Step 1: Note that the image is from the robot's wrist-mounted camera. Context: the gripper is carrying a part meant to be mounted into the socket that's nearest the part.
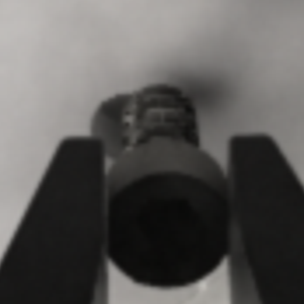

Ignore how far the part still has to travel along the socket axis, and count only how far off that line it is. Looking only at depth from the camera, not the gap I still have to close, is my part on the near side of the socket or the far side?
It's on the near side.
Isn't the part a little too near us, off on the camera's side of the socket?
Yes
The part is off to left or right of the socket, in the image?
Right
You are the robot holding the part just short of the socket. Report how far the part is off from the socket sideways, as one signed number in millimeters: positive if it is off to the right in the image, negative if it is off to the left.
+3.1 mm
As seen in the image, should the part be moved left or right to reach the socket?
Left
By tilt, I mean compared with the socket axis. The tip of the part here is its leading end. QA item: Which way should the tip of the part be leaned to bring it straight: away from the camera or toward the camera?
The tip should be leaned 7° toward the camera.
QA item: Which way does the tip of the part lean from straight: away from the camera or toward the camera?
The tip leans 7° away from the camera.
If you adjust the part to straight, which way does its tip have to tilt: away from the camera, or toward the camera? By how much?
Toward the camera, 7 degrees
